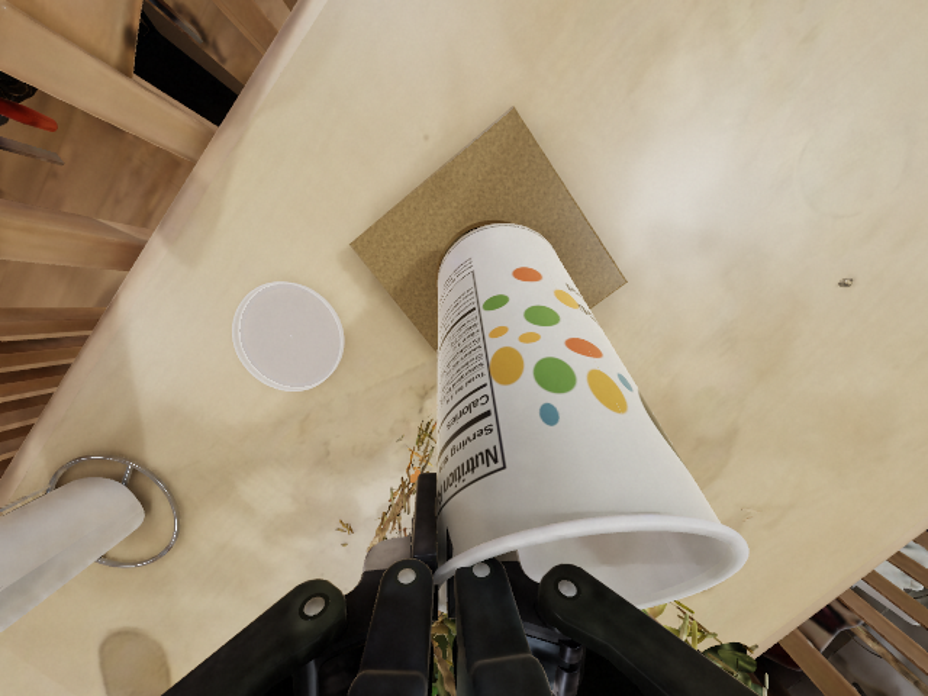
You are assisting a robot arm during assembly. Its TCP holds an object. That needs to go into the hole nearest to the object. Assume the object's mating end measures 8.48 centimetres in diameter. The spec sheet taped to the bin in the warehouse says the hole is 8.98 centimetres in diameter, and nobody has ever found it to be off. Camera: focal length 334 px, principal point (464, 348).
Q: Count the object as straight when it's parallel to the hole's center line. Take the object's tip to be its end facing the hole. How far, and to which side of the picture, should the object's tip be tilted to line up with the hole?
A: 3° to the right
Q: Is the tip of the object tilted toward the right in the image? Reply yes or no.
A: no
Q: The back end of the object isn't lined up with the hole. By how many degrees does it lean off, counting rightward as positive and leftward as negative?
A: +3°
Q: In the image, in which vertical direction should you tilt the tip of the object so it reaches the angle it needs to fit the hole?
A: Down
